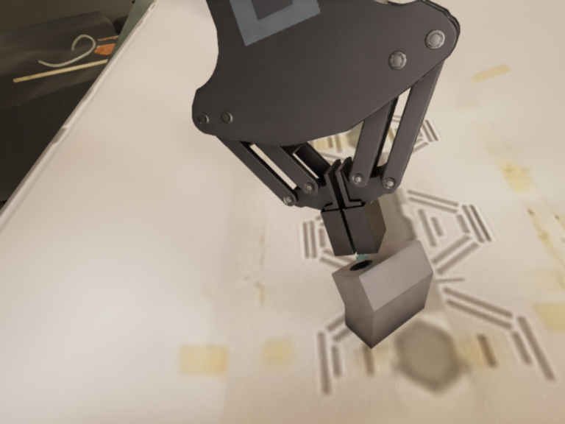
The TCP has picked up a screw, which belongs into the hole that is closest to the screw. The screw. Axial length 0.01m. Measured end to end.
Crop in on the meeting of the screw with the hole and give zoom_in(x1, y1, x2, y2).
zoom_in(320, 200, 420, 300)
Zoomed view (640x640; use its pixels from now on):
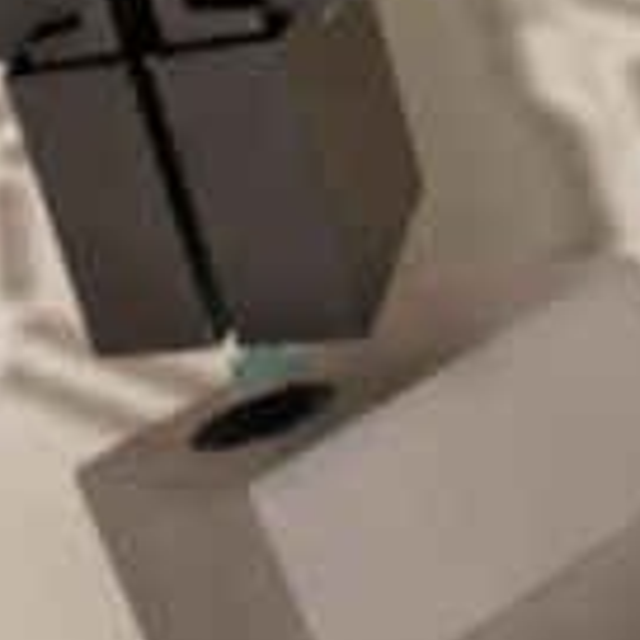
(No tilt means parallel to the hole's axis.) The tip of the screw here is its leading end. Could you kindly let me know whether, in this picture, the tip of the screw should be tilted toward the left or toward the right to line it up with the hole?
The tip should be tilted toward the right.
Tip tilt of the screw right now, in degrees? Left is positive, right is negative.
+8°
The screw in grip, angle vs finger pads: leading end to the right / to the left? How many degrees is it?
Hard to tell from this view: probably between 3° left and 30° right. I'd look again from closer, or from another side.
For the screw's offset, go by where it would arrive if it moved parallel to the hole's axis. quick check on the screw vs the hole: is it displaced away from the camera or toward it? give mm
away from the camera, 2.7 mm
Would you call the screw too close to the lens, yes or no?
No
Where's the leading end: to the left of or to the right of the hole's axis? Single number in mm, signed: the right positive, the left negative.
1.4
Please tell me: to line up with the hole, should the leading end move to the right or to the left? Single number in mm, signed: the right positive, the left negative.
-1.4
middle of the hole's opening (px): (262, 415)
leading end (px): (273, 380)
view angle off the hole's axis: 75°
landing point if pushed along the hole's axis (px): (279, 395)
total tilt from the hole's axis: 8°
